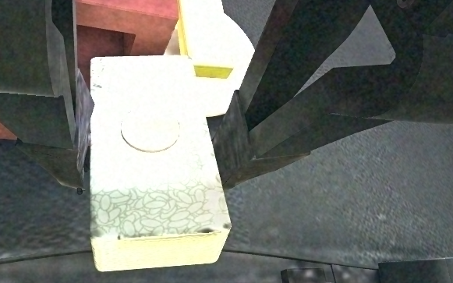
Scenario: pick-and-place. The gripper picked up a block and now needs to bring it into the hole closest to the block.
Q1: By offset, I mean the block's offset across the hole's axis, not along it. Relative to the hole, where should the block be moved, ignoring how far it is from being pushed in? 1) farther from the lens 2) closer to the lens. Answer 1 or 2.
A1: 2

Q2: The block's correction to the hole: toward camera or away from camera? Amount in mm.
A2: Toward camera, 5.9 mm.

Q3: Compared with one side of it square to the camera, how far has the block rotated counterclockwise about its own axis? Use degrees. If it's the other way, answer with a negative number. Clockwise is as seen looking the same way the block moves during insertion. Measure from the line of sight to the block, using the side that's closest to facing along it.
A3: -7

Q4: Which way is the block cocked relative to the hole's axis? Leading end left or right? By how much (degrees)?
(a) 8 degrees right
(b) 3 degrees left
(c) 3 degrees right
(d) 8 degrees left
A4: b

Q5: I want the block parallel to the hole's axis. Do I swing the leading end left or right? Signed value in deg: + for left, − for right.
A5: -3

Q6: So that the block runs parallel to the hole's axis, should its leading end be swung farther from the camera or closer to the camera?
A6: Closer

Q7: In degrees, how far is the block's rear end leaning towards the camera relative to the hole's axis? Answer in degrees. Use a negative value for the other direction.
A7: 10

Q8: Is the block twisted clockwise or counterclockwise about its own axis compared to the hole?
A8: Counterclockwise

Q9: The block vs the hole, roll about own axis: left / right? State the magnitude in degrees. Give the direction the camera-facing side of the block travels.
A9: 11 degrees left

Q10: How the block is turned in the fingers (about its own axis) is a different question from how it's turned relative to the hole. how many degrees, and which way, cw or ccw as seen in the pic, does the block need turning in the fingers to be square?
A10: 8° cw

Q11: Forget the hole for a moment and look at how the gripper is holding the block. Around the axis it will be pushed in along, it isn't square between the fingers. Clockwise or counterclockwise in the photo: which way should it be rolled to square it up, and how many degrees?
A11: clockwise, 8 degrees

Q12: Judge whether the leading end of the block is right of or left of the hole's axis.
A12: Right

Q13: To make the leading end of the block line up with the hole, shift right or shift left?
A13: Left

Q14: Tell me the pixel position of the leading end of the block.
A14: [140, 77]

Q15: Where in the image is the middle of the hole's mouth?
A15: [78, 47]

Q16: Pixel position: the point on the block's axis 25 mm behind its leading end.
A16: [147, 127]

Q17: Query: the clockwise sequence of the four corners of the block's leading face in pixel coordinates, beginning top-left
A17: [90, 56], [190, 54], [184, 95], [94, 99]

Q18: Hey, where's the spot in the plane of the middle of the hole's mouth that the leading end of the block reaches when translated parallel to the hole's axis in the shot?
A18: [140, 60]
